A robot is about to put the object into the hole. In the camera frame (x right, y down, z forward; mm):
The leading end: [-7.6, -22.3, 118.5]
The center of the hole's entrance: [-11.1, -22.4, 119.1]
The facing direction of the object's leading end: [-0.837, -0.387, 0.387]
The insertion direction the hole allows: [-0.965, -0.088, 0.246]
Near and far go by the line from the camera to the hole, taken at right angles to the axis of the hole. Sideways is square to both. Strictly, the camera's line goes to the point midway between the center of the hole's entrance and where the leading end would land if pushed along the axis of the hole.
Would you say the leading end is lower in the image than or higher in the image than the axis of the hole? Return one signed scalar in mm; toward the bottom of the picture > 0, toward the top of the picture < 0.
-0.2

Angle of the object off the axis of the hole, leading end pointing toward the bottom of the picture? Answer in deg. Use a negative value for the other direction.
-16

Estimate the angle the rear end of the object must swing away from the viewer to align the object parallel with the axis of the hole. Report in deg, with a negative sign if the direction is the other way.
13
